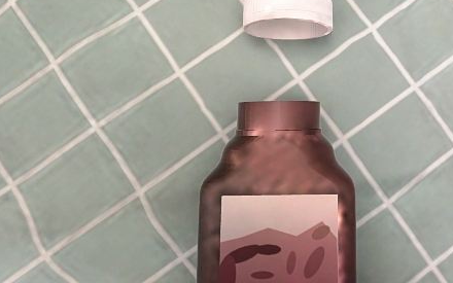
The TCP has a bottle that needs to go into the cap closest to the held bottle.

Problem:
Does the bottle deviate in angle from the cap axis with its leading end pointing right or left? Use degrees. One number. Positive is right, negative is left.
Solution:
-1
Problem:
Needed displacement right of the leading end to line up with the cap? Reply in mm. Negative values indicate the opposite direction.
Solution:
3.7
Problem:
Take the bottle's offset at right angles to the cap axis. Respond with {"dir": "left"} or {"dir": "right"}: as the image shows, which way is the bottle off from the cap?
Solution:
{"dir": "left"}
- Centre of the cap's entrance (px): (287, 30)
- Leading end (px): (279, 102)
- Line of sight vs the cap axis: 76°
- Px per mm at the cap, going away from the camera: 0.5
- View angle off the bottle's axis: 88°
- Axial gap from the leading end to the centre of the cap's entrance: 32.9 mm
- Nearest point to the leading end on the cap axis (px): (287, 102)
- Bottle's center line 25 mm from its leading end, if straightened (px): (278, 160)
